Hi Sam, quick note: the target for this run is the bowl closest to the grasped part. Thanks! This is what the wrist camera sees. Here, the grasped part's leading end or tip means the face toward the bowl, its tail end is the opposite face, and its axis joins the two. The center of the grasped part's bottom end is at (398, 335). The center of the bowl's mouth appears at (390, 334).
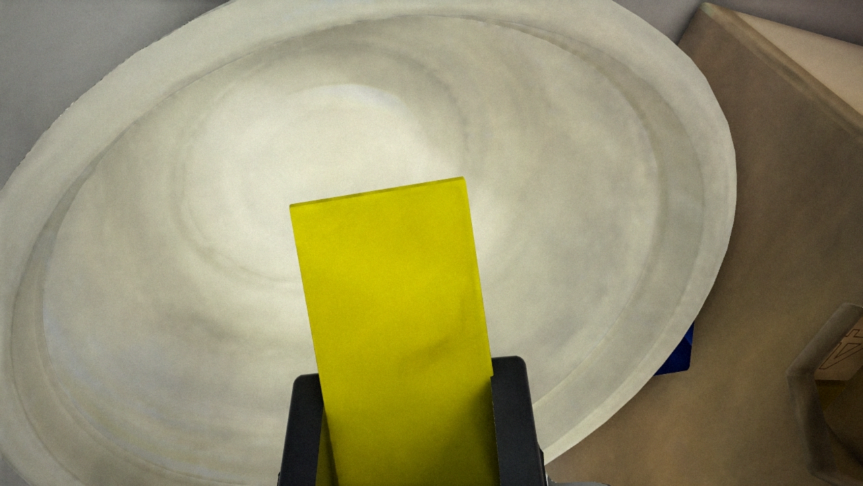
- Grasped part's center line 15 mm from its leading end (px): (409, 387)
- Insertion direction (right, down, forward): [-0.31, -0.64, 0.71]
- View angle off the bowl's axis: 50 deg
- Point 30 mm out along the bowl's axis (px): (435, 454)
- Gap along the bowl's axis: 11.4 mm

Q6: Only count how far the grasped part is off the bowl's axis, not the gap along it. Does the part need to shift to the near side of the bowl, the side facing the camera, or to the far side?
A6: far

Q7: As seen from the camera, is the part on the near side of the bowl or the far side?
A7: near

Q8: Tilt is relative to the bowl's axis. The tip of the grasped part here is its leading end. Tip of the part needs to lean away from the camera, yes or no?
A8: No

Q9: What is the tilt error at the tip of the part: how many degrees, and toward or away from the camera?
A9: 14° away from the camera

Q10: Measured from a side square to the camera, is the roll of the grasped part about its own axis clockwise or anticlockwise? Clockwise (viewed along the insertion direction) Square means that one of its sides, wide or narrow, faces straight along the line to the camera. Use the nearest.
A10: Clockwise

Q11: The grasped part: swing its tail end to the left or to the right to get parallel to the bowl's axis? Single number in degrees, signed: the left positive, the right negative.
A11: -5

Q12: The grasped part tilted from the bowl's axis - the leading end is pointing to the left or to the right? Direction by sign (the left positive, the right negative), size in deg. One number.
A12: -5
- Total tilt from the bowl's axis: 15 deg
